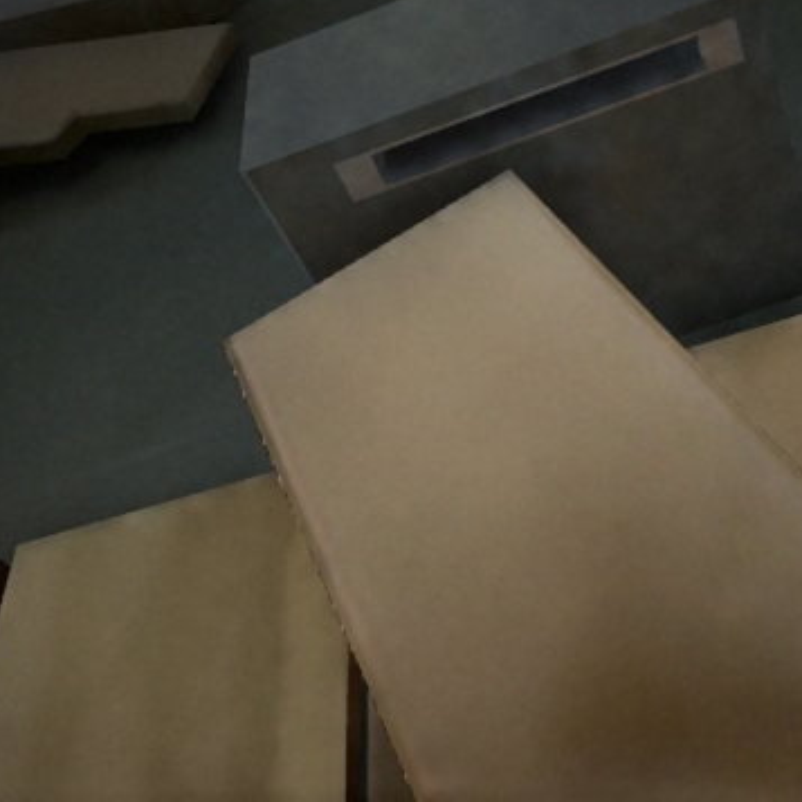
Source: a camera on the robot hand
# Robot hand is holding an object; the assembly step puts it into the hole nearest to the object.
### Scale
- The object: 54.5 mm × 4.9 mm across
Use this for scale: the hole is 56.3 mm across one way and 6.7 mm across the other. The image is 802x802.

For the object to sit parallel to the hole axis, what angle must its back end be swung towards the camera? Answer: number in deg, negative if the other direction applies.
-7

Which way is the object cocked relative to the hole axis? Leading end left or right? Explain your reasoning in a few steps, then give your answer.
Leading end at (374,263)
50 mm back along its center line: (490,437)
If it were straight, that would be at (384,496)
The difference has a component of 113.9 px right
At about 7.57 px/mm, that's 113.9 / 7.57 = 15.0 mm
Its back end leans asin(15.0 / 50) = 17° that way, so its leading end points left
Final answer: left

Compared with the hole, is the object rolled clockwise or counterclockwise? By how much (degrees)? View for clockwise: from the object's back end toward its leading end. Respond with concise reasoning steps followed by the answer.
Across its leading end, its midline runs from (227,350) to (514,179)
Matched to the hole, that would run from (227,349) to (515,180)
So it's rolled about 1° counterclockwise
Final answer: counterclockwise, 1 degree

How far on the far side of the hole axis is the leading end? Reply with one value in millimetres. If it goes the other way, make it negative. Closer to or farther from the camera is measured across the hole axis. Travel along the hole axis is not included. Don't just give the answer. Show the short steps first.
Leading end at (374,263), hole at (538,112)
Gap along the axis ≈ 11.3 mm
Pushed straight in, it lands at (372,222)
Its miss has a component of 87.7 px away from the camera
Scale that way ≈ 4.99 px/mm
Offset = 87.7 / 4.99 = 17.6 mm
Final answer: 17.6
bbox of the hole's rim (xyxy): [370, 35, 707, 186]
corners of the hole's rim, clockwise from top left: (370,155), (697,35), (707,69), (386,186)
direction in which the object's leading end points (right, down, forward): [-0.42, -0.50, 0.76]
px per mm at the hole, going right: 6.1
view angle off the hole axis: 32 degrees
